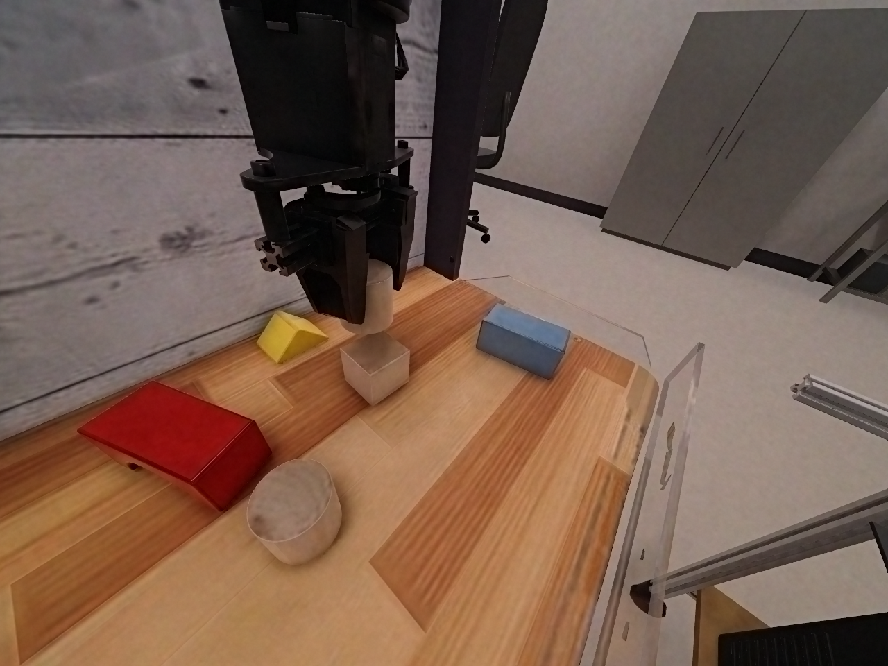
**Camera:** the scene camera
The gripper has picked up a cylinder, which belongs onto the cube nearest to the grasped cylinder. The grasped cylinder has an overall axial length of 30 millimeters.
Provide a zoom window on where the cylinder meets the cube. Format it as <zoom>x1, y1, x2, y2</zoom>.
<zoom>280, 240, 440, 400</zoom>
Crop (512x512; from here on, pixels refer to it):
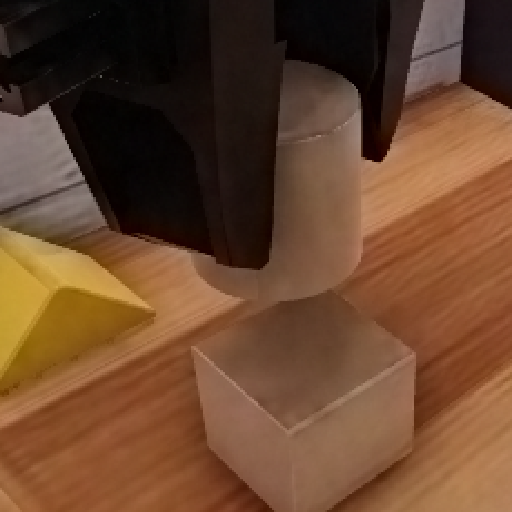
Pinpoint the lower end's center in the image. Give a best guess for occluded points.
[278, 250]
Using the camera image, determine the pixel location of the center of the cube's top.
[305, 347]
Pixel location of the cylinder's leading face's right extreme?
[361, 246]
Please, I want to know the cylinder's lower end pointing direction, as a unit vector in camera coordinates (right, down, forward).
[-0.11, 0.77, 0.63]
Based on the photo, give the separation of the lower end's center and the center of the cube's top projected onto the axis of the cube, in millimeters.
19.5
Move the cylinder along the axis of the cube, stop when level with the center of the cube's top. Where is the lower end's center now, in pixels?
[284, 332]
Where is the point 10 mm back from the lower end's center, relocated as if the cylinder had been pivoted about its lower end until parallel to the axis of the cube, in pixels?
[274, 203]
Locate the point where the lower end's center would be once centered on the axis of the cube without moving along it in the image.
[300, 265]
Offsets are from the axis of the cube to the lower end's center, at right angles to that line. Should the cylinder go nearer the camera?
Yes
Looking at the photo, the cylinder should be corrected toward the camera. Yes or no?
Yes
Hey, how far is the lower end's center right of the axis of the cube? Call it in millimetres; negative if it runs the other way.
-3.5
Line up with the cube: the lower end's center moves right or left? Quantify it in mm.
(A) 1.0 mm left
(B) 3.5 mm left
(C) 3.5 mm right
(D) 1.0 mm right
C
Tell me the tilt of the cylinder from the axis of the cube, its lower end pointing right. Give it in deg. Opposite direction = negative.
0.0
